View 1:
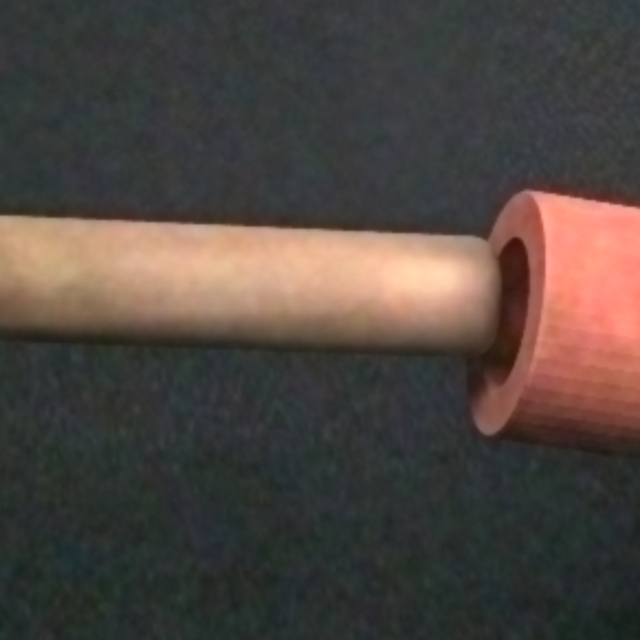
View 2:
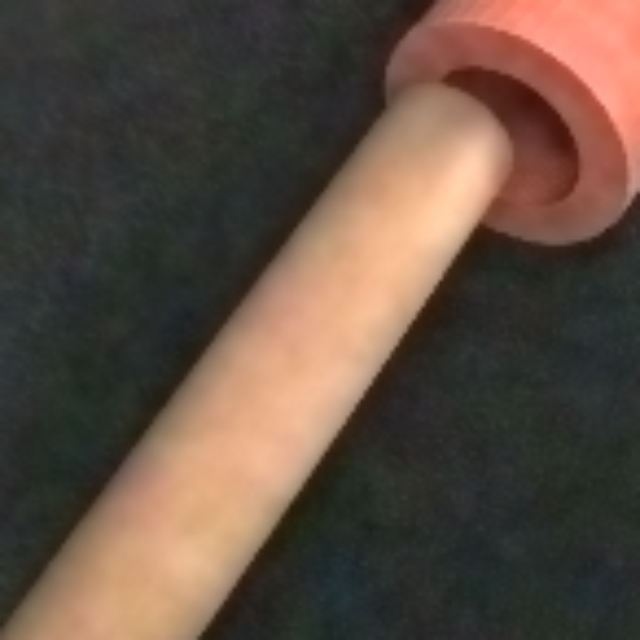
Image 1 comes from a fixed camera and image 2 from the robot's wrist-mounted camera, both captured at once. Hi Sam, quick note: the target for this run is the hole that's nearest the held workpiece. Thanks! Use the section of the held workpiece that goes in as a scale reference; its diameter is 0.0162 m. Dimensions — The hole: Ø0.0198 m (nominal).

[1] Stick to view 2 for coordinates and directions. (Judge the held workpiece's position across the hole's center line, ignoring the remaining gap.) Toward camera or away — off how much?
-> 1.9 mm away from the camera.
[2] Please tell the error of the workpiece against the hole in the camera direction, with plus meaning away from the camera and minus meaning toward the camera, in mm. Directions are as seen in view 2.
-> +1.9 mm
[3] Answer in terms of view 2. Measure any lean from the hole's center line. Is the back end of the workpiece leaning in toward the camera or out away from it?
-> away
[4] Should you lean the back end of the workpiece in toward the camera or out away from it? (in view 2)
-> toward
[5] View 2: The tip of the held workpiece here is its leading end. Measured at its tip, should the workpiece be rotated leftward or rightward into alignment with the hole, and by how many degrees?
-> Rightward, 4°
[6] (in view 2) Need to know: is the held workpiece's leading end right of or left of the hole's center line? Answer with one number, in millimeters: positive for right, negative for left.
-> -4.9
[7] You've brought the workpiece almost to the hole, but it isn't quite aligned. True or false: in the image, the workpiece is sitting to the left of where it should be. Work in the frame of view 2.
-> True
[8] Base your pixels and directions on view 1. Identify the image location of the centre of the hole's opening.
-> (504, 313)
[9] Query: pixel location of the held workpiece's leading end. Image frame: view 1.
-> (491, 297)
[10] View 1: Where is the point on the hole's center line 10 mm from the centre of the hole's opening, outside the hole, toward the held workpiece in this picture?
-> (430, 301)
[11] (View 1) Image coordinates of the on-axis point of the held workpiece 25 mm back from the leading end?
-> (302, 292)
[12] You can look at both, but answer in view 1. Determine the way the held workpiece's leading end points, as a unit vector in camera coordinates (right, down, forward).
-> [0.98, 0.02, 0.22]
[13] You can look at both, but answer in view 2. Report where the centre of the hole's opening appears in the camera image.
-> (502, 138)
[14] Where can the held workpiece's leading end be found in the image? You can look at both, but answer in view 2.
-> (459, 123)
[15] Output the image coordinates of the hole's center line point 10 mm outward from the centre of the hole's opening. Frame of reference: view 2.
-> (460, 193)
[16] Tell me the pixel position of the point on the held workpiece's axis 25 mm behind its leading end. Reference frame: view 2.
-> (348, 286)
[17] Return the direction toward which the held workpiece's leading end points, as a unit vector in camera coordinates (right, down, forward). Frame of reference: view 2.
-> [0.54, -0.77, 0.34]
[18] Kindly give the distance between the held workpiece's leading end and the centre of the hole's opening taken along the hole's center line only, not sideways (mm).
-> 0.7
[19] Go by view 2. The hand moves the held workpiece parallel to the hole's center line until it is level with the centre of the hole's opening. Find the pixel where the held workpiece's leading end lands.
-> (462, 120)
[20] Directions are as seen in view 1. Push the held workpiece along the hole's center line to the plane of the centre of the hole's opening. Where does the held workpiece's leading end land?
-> (496, 298)
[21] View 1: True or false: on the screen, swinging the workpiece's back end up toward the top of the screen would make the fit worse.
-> False
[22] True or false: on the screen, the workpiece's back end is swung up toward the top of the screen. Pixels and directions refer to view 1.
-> False
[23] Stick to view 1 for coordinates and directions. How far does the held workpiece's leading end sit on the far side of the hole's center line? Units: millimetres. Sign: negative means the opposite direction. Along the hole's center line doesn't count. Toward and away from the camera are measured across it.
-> 5.0
